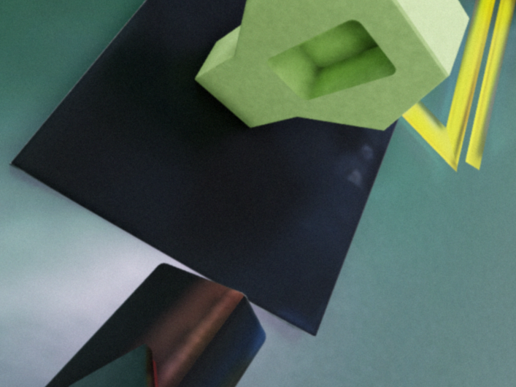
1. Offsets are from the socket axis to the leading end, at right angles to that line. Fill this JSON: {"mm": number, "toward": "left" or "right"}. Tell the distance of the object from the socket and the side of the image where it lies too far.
{"mm": 1.3, "toward": "left"}

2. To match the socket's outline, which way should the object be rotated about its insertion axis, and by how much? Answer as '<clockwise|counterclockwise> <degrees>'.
counterclockwise 16

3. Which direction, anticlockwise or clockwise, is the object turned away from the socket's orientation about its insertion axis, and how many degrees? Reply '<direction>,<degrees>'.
clockwise,16

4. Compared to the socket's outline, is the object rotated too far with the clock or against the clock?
with

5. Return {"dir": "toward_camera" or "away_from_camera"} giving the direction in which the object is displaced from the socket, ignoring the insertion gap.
{"dir": "away_from_camera"}

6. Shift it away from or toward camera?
Toward

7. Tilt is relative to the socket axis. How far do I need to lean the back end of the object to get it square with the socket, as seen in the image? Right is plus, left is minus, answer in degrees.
12°

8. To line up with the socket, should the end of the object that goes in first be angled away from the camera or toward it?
toward
